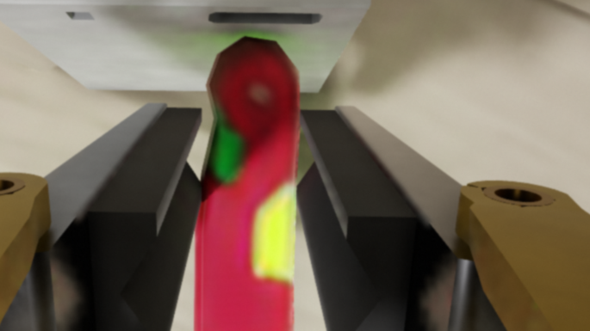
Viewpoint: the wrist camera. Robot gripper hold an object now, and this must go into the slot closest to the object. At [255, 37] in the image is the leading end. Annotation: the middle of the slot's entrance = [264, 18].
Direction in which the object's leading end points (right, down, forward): [0.03, -0.98, -0.21]
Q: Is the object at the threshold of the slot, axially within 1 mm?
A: Yes
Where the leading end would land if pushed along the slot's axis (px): [255, 33]
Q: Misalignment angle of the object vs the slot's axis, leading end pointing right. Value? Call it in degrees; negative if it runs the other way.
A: 1.0
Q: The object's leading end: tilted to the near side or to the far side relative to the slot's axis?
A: Near side
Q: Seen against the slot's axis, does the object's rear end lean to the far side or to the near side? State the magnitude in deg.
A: Far side, 12.5 degrees
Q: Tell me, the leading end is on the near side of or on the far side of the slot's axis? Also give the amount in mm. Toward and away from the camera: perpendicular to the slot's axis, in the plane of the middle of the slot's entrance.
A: Far side, 10 mm
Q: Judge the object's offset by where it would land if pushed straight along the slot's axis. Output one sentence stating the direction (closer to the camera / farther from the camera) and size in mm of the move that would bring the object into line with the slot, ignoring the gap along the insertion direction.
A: Move it 10 mm closer to the camera.
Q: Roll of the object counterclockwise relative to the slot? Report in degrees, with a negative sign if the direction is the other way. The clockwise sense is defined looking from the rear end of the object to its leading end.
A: -13.0
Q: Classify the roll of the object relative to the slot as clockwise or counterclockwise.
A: Clockwise
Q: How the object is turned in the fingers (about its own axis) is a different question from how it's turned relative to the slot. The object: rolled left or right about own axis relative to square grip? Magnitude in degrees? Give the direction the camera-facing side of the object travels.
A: Right, 12.9 degrees
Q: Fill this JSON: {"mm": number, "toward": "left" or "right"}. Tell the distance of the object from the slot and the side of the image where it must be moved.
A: {"mm": 2, "toward": "right"}
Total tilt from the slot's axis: 12.6 degrees
